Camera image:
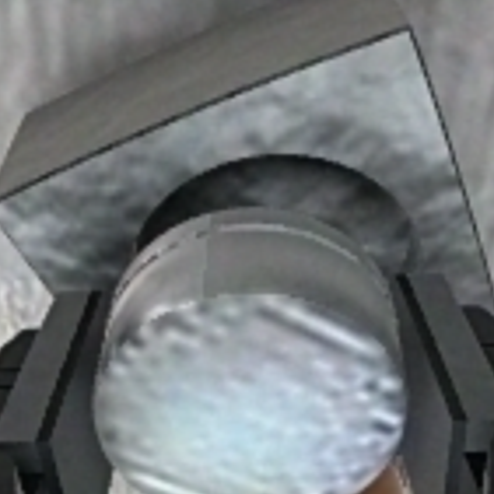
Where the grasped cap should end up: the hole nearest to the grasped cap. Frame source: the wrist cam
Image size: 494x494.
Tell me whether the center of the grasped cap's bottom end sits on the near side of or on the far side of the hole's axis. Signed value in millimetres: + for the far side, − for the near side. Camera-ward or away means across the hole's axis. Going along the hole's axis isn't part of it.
-0.4

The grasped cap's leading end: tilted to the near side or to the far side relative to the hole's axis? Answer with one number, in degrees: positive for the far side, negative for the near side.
+7

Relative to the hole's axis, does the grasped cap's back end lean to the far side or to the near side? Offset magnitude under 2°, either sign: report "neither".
Near side

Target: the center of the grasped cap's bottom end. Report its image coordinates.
[252, 336]

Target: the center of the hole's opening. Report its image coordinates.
[277, 284]

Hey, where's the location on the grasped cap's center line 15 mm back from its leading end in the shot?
[254, 405]

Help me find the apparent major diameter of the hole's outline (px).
295 px

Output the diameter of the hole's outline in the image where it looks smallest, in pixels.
232 px

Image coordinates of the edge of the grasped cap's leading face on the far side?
[260, 442]

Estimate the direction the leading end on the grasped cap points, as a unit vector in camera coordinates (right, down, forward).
[-0.03, -0.61, 0.79]

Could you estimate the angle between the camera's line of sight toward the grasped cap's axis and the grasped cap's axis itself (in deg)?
35°

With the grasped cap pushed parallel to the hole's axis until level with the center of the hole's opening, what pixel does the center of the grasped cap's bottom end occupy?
[250, 283]

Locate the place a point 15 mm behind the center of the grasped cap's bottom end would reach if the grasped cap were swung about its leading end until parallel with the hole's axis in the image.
[255, 414]
